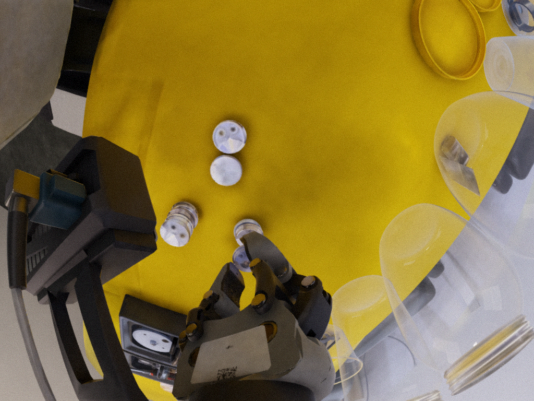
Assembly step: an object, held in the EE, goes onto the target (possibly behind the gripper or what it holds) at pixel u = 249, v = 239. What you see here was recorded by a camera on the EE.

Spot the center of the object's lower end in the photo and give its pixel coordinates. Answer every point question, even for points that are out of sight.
(248, 256)
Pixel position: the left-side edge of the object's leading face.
(232, 256)
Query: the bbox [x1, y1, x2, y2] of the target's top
[236, 228, 262, 249]
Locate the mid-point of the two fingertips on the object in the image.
(248, 257)
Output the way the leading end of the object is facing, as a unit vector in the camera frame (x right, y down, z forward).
[-0.10, -0.41, 0.91]
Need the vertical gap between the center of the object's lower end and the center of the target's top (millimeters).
21
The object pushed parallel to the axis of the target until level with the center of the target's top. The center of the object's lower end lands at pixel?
(248, 240)
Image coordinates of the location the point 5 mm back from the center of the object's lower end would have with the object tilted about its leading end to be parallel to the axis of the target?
(247, 260)
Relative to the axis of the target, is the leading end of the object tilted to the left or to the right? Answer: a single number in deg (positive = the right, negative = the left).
-3
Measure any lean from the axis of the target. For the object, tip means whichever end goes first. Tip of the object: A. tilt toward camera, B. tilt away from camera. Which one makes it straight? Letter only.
A
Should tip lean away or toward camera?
toward
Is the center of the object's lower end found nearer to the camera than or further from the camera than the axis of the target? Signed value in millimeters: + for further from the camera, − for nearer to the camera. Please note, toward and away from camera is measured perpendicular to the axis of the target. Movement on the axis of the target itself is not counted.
2
